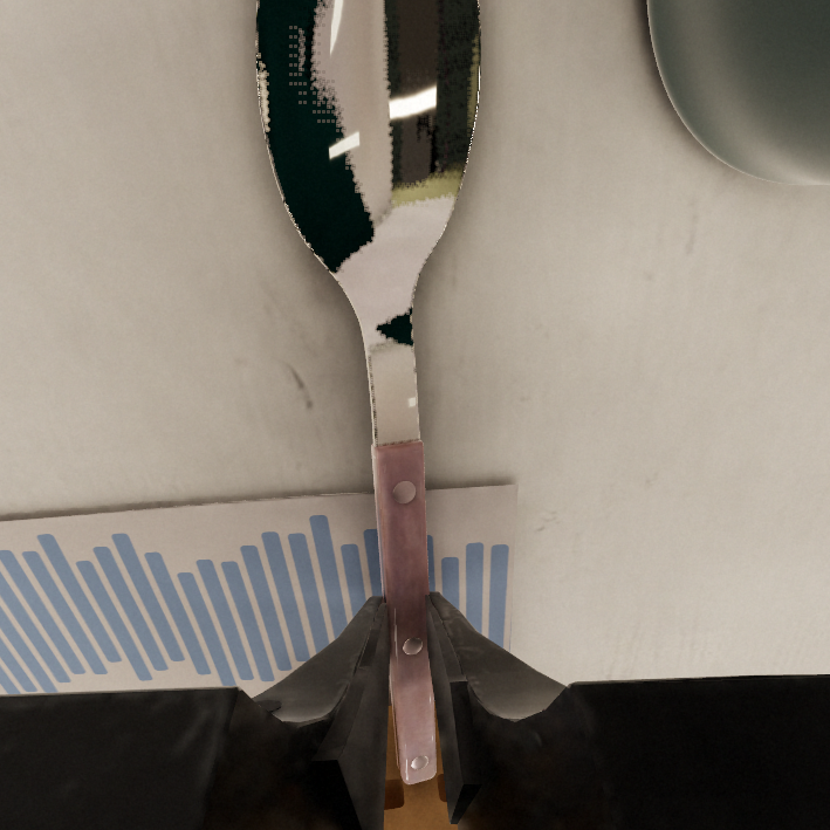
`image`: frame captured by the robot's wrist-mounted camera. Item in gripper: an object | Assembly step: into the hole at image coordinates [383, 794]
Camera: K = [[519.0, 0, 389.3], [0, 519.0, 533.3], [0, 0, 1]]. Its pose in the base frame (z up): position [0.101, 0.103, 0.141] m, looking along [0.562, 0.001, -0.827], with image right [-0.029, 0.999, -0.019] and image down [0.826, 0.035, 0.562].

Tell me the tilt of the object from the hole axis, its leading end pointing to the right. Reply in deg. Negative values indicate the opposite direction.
-2
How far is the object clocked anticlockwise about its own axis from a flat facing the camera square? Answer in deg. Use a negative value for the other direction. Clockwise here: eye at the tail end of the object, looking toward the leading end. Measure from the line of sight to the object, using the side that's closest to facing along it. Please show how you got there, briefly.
Across its leading end, its midline runs from (404, 780) to (430, 772)
Square to the camera, that would run from (403, 777) to (431, 775)
So it's rolled about 15° anticlockwise
Final answer: 15
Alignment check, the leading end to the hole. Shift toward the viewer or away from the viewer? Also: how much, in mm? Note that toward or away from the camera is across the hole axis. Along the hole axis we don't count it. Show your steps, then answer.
Leading end at (417, 776), hole at (383, 794)
Gap along the axis ≈ 11.0 mm
Pushed straight in, it lands at (419, 794)
Its miss has a component of 5.7 px toward the viewer
Scale that way ≈ 2.81 px/mm
Offset = 5.7 / 2.81 = 2.0 mm
Final answer: Away, 2.0 mm
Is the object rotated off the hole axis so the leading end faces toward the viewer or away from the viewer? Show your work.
Leading end at (417, 776)
50 mm back along its center line: (409, 656)
If it were straight, that would be at (406, 675)
The difference has a component of 19.8 px away from the viewer
At about 2.7 px/mm, that's 19.8 / 2.7 = 7.3 mm
Its tail end leans asin(7.3 / 50) = 8° that way, so its leading end points toward the viewer
Final answer: Toward
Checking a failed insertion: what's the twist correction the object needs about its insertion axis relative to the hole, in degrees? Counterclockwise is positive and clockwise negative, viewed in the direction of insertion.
-13°
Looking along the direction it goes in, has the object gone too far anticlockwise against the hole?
Yes
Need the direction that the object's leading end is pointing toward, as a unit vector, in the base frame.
[0.98, 0.10, 0.15]
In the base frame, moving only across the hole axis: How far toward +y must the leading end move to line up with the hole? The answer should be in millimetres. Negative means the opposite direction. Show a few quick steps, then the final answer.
Move to the right ≈ -12.3 mm, along [-0.12, 0.98, -0.14]
Move away from the viewer ≈ 2.0 mm, along [0.02, -0.14, -0.99]
y: -12.3 × 0.98 + 2.0 × -0.14 = -12.3 mm
Final answer: -12.3
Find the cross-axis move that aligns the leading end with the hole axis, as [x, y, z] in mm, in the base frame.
[1.5, -12.3, -0.2]
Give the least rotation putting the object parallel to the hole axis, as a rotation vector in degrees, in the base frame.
[-1, 9, 1]
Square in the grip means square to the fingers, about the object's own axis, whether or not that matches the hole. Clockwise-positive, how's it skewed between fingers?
-17°
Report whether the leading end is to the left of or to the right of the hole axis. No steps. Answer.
Right
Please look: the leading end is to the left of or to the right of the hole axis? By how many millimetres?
Right, 12.3 mm
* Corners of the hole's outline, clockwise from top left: (363, 782), (402, 778), (405, 807), (363, 812)
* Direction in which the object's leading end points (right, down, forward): [0.07, 0.90, 0.43]
